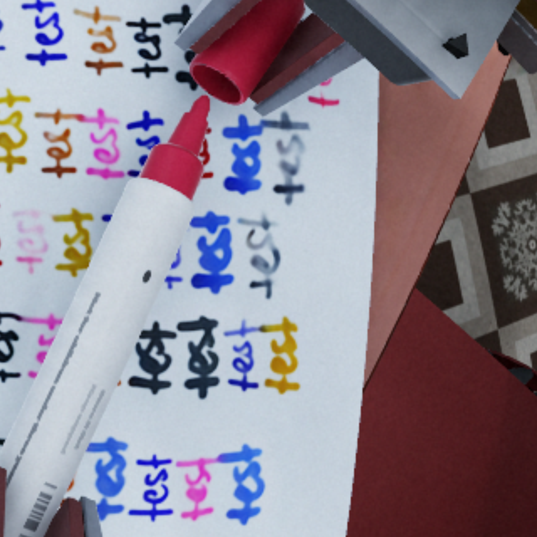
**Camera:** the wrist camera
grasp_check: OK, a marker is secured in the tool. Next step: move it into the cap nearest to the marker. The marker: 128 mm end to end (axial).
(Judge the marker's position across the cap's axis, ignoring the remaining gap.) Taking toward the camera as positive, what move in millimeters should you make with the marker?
-4.8 mm
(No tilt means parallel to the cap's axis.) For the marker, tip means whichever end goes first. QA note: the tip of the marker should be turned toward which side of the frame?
Right
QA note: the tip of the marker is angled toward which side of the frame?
Left
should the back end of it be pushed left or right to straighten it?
left
